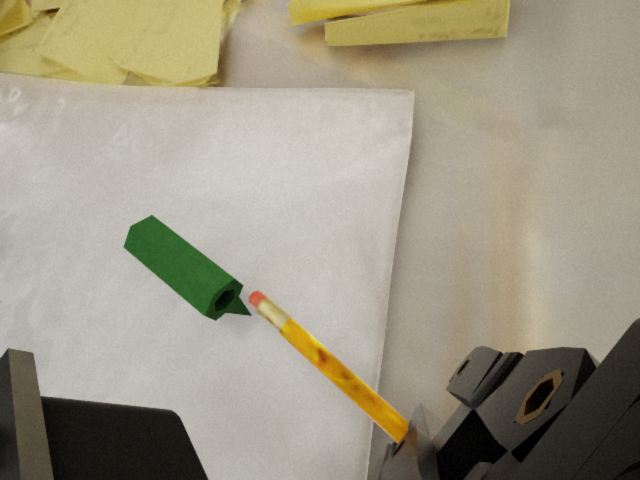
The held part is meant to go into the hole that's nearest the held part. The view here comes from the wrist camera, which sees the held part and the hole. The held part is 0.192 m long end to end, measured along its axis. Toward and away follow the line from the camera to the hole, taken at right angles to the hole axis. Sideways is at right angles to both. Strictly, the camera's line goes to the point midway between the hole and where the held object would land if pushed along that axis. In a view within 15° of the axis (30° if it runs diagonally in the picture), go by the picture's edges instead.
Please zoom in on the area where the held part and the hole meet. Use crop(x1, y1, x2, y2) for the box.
crop(190, 210, 320, 340)
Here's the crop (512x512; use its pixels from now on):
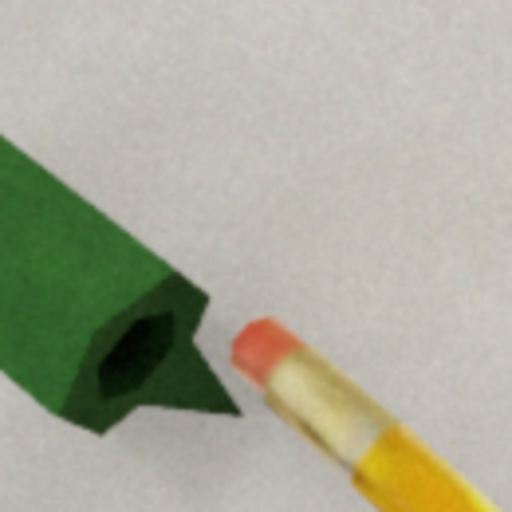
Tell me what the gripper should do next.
Swing the held part's rear end 4 deg up in the image and 3 deg closer to the camera, pivoting on its leading end. Shift the held part 8.5 mm down in the image. Then guide it straight in.
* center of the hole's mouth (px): [137, 355]
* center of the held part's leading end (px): [246, 334]
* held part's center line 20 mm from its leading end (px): [384, 460]
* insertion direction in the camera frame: [-0.78, -0.51, 0.36]
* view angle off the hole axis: 63 deg
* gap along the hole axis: 8.2 mm
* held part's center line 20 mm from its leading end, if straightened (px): [391, 447]
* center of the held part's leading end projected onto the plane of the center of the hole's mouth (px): [189, 291]
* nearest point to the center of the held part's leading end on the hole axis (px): [193, 400]
